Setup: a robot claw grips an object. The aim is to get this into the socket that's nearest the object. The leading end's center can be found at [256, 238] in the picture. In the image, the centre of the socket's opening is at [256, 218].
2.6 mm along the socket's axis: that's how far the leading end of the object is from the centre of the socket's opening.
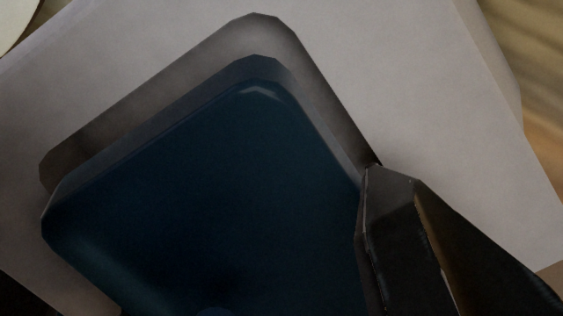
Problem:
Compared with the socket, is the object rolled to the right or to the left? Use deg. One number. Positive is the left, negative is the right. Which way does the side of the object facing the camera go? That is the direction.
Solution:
-1
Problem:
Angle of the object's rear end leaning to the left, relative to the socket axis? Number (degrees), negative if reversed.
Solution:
0
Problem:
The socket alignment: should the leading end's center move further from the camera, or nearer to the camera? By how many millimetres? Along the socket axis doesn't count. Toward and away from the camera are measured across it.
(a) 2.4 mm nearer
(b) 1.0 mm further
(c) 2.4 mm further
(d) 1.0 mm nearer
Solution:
a
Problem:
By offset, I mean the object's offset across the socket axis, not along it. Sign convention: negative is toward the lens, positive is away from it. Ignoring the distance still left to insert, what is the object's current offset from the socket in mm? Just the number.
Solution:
2.4
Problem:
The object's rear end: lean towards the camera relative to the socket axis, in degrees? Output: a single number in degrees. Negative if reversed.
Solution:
+1
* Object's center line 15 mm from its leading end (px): [257, 297]
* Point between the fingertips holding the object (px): [250, 245]
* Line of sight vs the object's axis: 39 deg
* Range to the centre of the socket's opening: 10.5 cm
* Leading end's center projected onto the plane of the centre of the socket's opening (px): [256, 229]
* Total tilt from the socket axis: 1 deg
